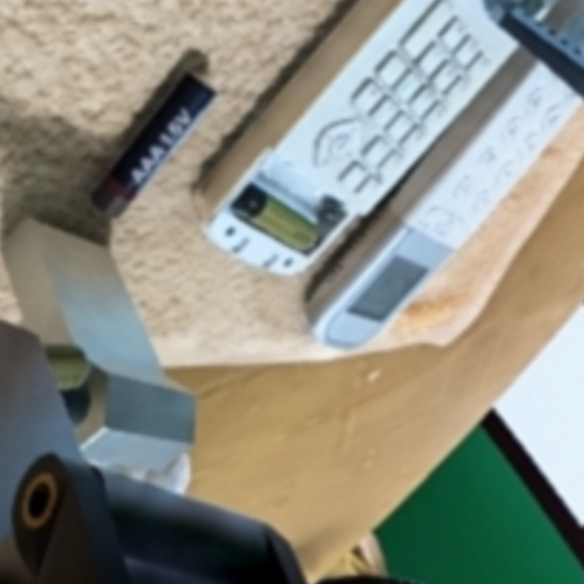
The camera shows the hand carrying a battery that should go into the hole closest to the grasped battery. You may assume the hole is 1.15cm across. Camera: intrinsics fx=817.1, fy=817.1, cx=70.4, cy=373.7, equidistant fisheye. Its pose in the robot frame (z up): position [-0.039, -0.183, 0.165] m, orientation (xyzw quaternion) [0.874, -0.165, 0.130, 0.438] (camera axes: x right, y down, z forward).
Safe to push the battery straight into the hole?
Not yet. Tilt the battery's tail end 10° up in the image and 11° away from the camera, pivoting on its leading end. Shift the battery 8 mm down in the image. Then push it straight in.
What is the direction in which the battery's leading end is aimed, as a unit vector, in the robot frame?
[0.63, -0.73, -0.25]
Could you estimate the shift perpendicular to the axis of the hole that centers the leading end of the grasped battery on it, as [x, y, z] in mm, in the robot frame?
[-4.8, -4.0, 5.5]
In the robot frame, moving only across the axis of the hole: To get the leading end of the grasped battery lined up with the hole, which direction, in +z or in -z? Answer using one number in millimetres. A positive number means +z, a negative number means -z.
6
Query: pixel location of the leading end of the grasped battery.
(72, 365)
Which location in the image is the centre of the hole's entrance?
(72, 403)
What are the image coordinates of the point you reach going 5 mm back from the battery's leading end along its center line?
(58, 366)
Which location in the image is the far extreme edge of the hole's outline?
(56, 399)
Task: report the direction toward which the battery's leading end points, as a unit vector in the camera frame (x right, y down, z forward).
[0.61, -0.03, 0.79]
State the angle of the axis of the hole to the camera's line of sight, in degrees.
47
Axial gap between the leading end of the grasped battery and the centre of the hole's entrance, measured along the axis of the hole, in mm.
3 mm
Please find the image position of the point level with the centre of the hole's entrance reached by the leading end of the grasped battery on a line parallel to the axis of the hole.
(79, 367)
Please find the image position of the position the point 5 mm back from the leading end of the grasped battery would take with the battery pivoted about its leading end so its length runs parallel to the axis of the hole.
(56, 361)
